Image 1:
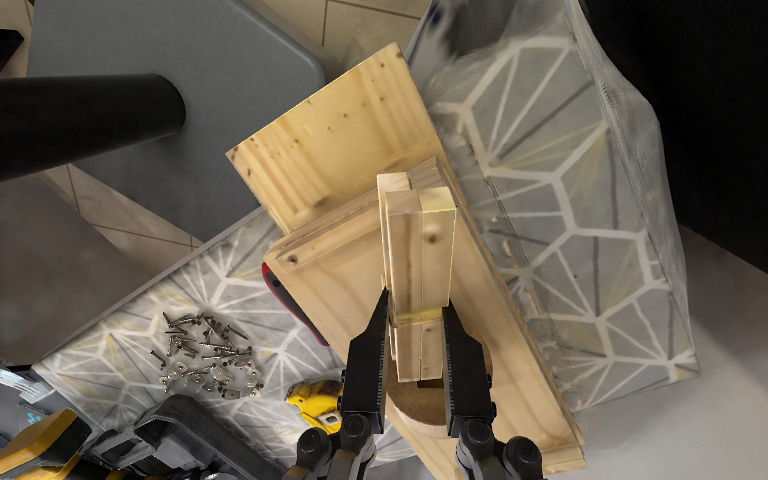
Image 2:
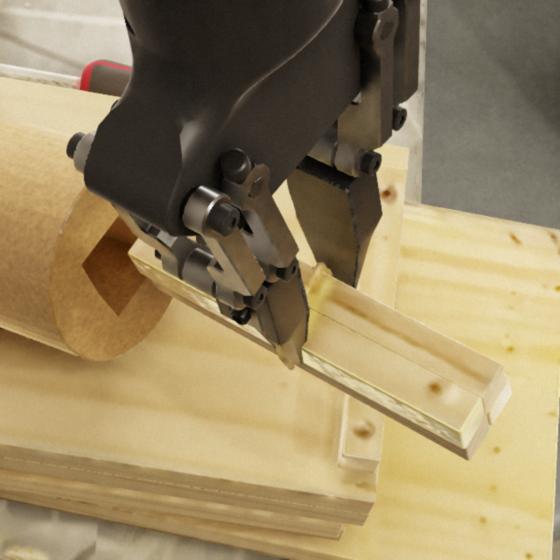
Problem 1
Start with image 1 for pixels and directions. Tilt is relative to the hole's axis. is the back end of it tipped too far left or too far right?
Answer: right

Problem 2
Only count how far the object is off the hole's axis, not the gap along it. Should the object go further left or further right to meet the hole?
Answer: right

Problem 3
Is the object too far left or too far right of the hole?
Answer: left

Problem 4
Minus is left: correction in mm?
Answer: 11 mm

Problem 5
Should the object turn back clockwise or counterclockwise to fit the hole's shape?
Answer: clockwise

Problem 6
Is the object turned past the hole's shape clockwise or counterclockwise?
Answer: counterclockwise

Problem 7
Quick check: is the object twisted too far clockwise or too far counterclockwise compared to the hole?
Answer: counterclockwise

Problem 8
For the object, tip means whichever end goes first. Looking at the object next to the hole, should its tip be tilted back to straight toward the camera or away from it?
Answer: Its tip should be tilted back away from the camera.

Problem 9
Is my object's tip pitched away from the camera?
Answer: No.

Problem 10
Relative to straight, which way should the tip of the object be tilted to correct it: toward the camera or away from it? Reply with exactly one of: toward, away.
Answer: away

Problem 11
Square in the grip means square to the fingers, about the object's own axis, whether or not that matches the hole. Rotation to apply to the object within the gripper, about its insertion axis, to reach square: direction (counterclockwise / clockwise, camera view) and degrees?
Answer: clockwise, 8°

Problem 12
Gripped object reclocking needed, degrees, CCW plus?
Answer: -8°

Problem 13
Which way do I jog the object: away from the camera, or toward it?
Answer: toward

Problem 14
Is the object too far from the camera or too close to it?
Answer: Too far from the camera, by 2 mm.
